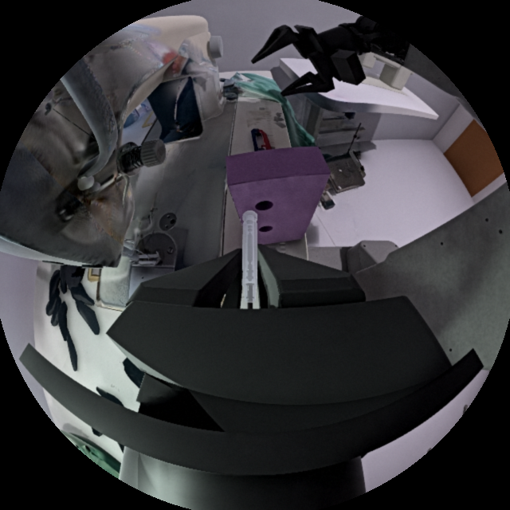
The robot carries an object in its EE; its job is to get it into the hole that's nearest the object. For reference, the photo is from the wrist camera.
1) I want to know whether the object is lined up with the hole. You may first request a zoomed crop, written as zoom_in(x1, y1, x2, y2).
zoom_in(200, 180, 300, 280)
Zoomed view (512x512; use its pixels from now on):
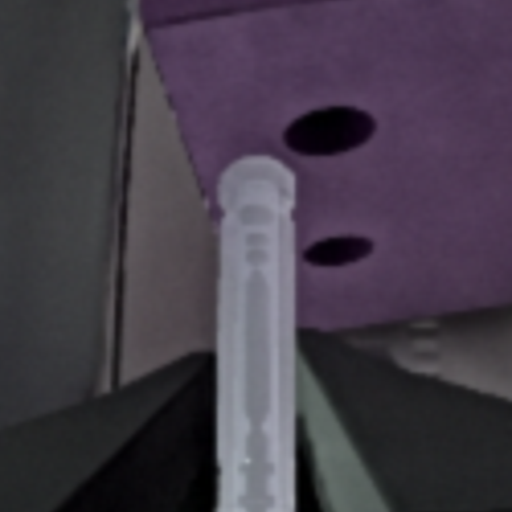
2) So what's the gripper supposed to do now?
Swing the object's rear end 7 degrees to the right and 2 degrees further from the camera, pivoting on its leading end. Shift the object 10.2 mm to the right and 4.0 mm nearer to the camera. Then slide it straight in.
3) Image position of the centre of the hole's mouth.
(329, 132)
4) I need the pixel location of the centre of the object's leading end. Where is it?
(257, 169)
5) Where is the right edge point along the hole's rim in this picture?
(376, 125)
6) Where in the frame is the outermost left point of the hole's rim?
(283, 139)
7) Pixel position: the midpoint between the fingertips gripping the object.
(256, 387)
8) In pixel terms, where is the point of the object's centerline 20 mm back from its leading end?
(256, 307)
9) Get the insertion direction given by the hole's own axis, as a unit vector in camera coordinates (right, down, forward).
[-0.13, -0.95, 0.28]
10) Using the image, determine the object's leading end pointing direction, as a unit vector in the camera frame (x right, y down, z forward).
[-0.01, -0.95, 0.30]
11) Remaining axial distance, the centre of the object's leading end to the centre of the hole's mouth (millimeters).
1.7 mm
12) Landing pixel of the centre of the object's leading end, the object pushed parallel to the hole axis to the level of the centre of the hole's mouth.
(255, 159)
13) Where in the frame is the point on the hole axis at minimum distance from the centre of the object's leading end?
(331, 143)
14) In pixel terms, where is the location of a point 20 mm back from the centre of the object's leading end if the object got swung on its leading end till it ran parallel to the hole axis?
(276, 307)
